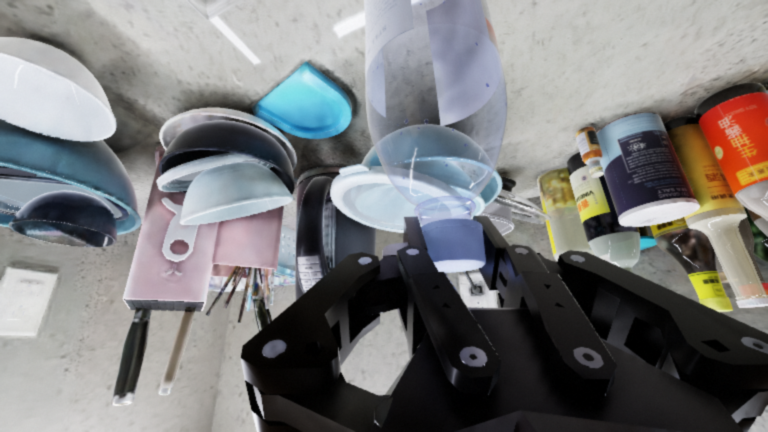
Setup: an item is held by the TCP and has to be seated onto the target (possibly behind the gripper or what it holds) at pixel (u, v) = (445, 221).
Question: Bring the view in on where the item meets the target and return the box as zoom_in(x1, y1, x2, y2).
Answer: zoom_in(380, 190, 490, 300)
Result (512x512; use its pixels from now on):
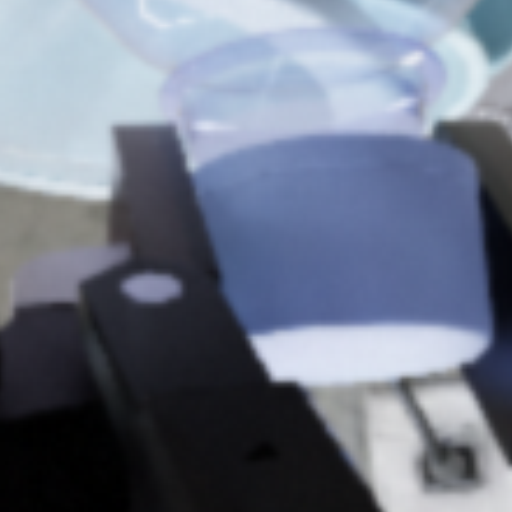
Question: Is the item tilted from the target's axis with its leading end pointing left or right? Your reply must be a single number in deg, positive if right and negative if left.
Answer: 1
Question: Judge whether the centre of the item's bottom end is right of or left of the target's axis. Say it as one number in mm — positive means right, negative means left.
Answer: 1.8
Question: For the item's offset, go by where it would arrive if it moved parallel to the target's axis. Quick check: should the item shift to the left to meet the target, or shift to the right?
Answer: It should shift to the left.
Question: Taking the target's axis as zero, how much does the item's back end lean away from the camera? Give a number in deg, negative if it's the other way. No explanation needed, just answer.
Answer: 1
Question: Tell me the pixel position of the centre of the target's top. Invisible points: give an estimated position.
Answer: (304, 144)
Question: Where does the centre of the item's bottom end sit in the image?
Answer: (326, 181)
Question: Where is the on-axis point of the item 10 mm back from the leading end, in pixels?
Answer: (334, 274)
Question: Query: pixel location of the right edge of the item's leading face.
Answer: (477, 170)
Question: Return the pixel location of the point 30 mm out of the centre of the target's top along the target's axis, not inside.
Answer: (333, 425)
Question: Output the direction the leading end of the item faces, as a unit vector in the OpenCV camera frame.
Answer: [-0.01, -0.93, 0.35]
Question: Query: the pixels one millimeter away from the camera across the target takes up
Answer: 3.3
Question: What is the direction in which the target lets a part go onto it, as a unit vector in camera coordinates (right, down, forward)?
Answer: [-0.02, -0.92, 0.38]
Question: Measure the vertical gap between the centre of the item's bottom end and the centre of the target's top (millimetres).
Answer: 5.1
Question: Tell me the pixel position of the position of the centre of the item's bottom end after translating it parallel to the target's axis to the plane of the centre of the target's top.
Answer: (321, 136)
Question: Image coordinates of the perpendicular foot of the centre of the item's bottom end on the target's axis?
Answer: (309, 189)
